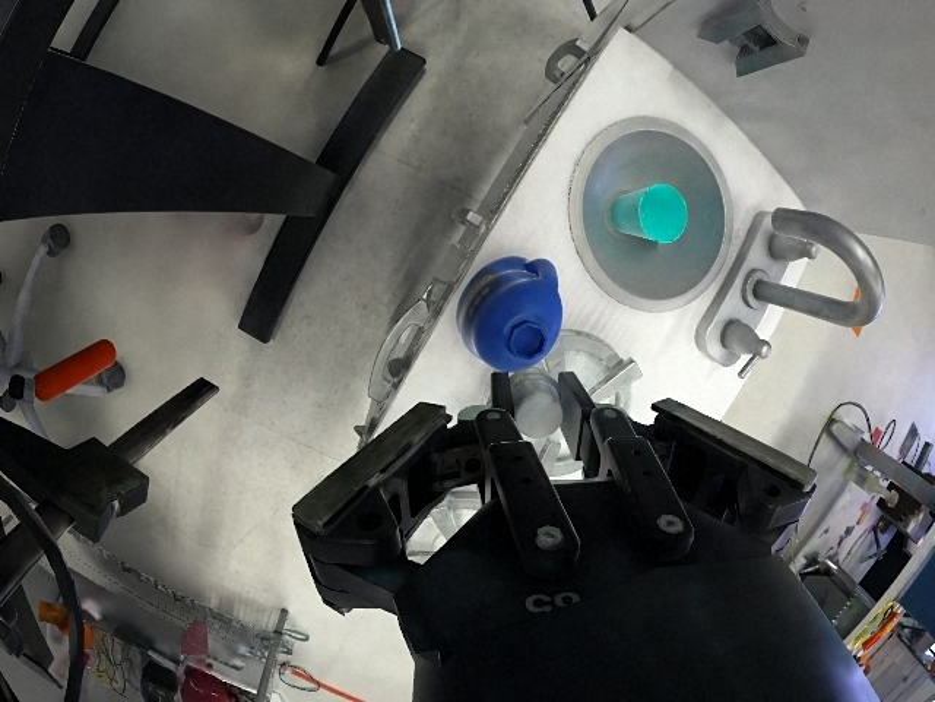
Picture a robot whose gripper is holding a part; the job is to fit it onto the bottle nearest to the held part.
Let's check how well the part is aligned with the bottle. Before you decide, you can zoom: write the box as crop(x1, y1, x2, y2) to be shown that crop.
crop(450, 310, 600, 460)
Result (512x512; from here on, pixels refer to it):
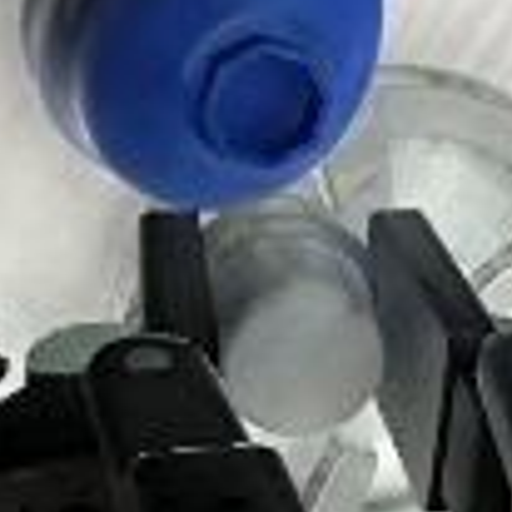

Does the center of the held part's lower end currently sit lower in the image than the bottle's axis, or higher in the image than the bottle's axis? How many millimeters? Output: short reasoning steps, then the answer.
Leading end at [274, 281], bottle at [269, 108]
Gap along the axis ≈ 31.3 mm
Pushed straight on, it lands at [224, 199]
Its miss has a component of 90.1 px toward the bottom of the picture
Scale that way ≈ 6.48 px/mm
Offset = 90.1 / 6.48 = 13.9 mm
So: Lower, 13.9 mm

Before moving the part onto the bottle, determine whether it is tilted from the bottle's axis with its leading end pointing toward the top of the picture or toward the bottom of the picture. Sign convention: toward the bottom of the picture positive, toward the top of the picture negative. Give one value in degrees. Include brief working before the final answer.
Leading end at [274, 281]
20 mm back along its center line: [300, 353]
If it were straight, that would be at [315, 348]
The difference has a component of 3.8 px toward the bottom of the picture
At about 7.86 px/mm, that's 3.8 / 7.86 = 0.5 mm
Its rear end leans asin(0.5 / 20) = 1° that way, so its leading end points toward the top of the picture
So: -1

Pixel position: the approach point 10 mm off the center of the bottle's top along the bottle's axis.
[286, 127]

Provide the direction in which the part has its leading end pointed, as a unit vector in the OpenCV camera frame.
[-0.01, -0.32, 0.95]

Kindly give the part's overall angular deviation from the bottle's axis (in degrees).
5°
